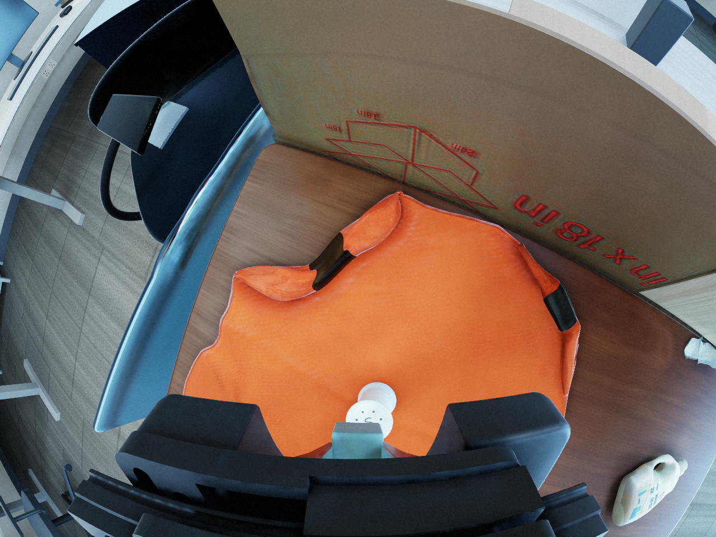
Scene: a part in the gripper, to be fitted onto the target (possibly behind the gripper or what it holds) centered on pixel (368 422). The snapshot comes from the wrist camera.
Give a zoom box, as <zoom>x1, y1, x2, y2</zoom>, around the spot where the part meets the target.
<zoom>310, 380, 410, 480</zoom>
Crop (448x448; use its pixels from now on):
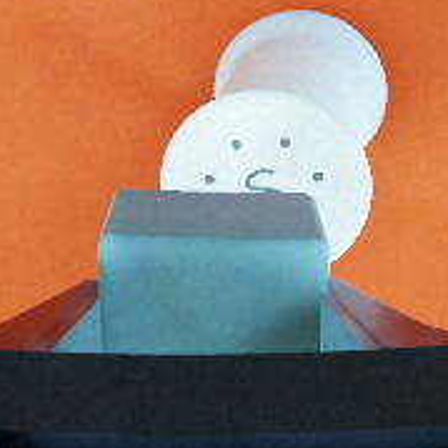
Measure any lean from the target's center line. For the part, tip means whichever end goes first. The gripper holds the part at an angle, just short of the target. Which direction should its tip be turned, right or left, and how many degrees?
Right, 6 degrees
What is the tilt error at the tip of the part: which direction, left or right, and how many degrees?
Left, 6°
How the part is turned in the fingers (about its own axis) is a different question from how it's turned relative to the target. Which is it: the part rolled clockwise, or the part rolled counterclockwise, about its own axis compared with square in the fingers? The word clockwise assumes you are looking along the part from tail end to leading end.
Clockwise
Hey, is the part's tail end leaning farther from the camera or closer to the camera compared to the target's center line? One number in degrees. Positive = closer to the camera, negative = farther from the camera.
+10
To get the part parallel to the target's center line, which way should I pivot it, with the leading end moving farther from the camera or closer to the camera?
Closer
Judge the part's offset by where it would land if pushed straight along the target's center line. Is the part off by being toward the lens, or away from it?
Away from the lens, 3 mm.
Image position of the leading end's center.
[212, 279]
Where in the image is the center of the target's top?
[264, 189]
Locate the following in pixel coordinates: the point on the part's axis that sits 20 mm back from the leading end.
[211, 331]
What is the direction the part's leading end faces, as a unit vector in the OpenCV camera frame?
[0.00, 0.26, 0.97]
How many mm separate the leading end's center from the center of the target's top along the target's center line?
28 mm
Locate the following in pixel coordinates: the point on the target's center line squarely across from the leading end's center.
[235, 268]
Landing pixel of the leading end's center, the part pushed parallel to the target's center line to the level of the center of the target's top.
[244, 200]
